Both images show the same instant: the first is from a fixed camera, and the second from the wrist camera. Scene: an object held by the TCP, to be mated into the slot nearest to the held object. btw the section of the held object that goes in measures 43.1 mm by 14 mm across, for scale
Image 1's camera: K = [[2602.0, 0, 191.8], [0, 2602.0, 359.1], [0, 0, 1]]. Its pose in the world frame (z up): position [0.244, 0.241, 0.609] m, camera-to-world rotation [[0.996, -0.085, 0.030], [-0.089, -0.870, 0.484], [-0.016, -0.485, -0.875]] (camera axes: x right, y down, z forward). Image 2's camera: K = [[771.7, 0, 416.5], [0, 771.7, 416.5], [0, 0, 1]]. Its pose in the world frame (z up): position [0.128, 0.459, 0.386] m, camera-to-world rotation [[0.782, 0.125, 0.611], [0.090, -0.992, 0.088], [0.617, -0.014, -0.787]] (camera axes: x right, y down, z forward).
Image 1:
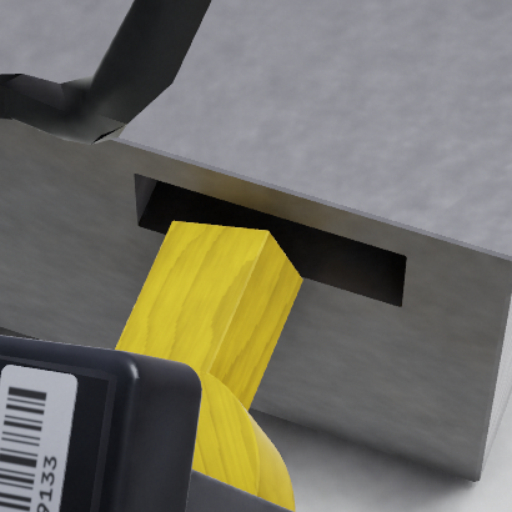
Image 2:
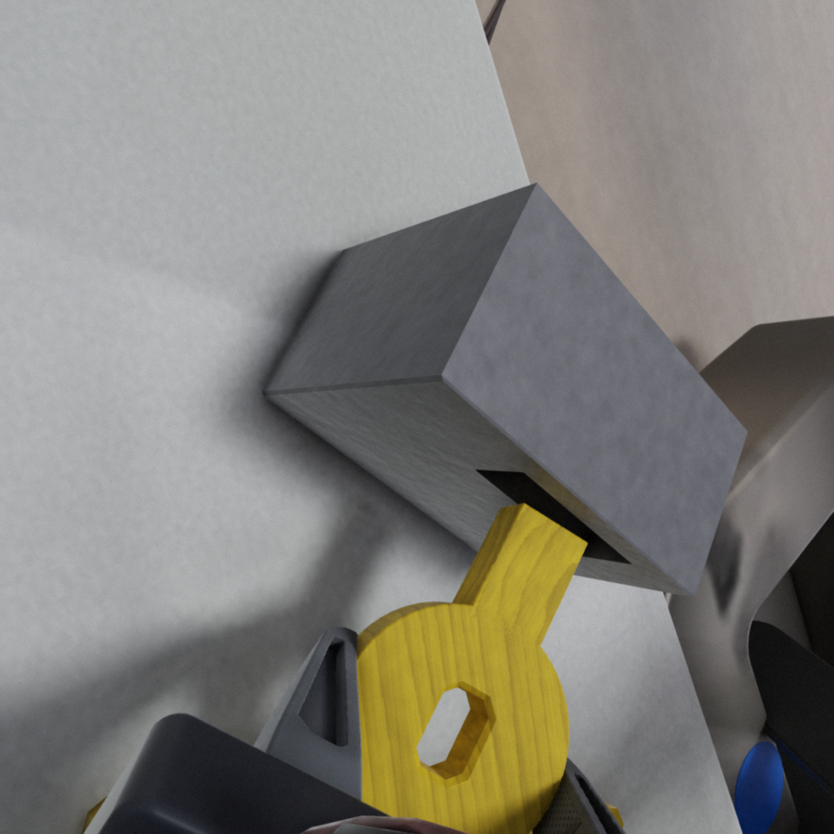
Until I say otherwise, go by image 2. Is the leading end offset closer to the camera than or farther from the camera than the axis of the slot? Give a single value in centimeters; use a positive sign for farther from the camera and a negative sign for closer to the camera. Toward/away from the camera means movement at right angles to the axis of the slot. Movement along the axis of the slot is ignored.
-0.32
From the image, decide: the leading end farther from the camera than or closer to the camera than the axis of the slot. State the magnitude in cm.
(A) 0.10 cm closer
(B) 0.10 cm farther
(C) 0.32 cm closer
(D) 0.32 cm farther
C
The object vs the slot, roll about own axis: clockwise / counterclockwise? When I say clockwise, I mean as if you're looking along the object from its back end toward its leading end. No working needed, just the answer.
counterclockwise
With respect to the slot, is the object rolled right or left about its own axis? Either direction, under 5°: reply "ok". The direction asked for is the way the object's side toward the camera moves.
left
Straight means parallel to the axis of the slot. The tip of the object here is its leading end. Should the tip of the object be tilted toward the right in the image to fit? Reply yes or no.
no
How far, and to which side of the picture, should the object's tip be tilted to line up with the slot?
4° to the left
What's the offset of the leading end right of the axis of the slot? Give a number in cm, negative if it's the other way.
-0.22
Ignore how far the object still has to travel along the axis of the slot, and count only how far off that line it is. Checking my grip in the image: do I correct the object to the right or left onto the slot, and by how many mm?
Right, 2.2 mm
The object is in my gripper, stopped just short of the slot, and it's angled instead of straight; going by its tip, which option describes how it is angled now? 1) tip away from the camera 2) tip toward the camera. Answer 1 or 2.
2
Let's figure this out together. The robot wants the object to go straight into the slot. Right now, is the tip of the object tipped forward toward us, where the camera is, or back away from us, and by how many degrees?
Forward toward us, 2 degrees.
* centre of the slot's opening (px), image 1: [268, 240]
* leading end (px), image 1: [238, 249]
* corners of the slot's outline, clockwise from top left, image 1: [133, 172], [406, 256], [401, 307], [137, 226]
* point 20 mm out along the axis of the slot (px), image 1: [224, 345]
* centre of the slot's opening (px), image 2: [555, 518]
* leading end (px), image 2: [543, 524]
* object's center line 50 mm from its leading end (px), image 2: [444, 727]
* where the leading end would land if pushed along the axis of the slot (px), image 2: [548, 510]
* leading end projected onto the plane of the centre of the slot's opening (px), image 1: [245, 231]
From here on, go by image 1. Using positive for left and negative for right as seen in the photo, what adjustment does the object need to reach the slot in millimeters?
-3.9 mm
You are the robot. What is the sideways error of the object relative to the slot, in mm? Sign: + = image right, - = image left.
-3.9 mm
